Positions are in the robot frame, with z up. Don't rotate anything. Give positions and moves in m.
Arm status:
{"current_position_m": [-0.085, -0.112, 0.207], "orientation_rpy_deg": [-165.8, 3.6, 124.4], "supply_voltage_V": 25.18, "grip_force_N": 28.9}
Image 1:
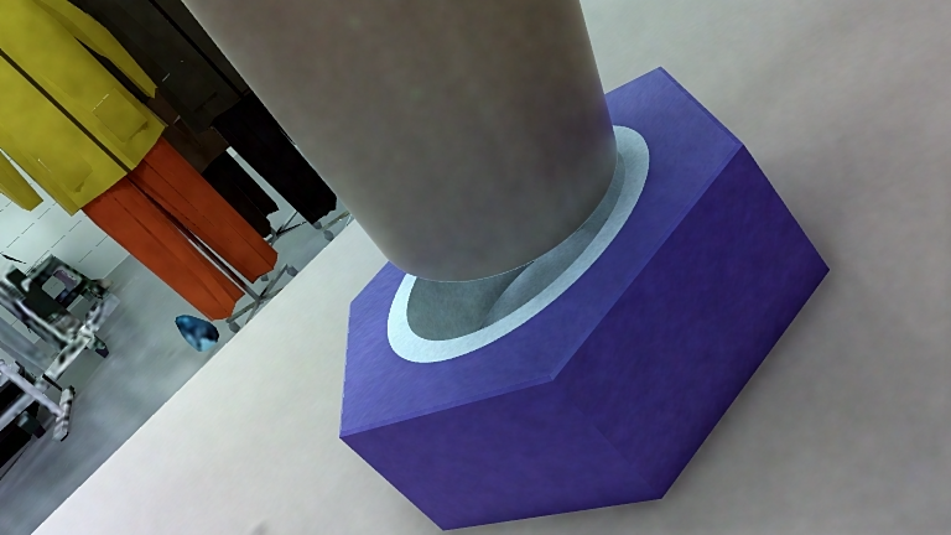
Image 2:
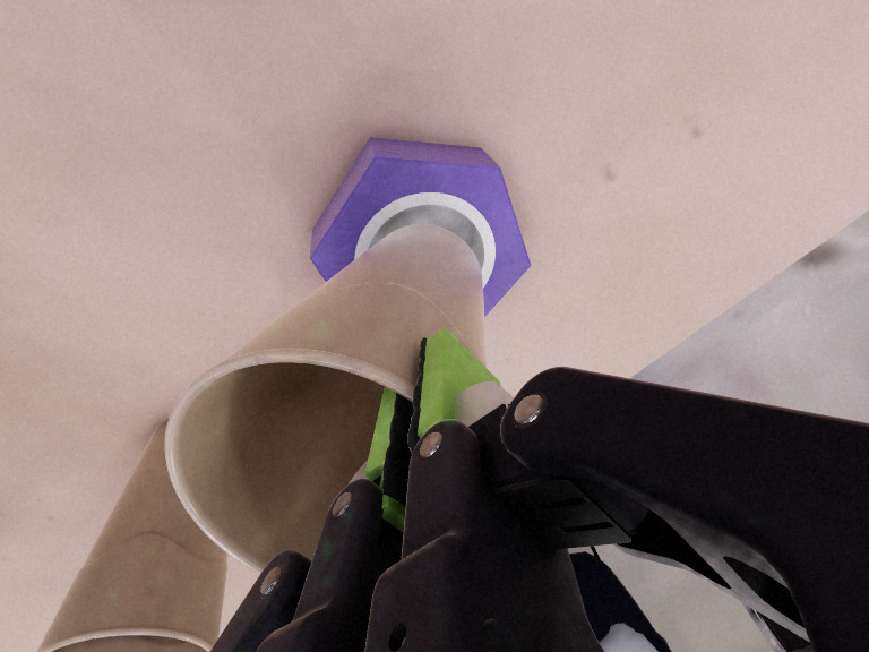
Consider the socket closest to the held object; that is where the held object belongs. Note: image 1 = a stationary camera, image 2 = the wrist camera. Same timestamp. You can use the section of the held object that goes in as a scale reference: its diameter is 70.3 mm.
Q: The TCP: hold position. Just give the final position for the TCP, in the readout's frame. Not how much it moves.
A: [-0.085, -0.112, 0.207]
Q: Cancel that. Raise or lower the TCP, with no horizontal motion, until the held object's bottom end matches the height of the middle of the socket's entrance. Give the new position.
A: [-0.085, -0.112, 0.195]
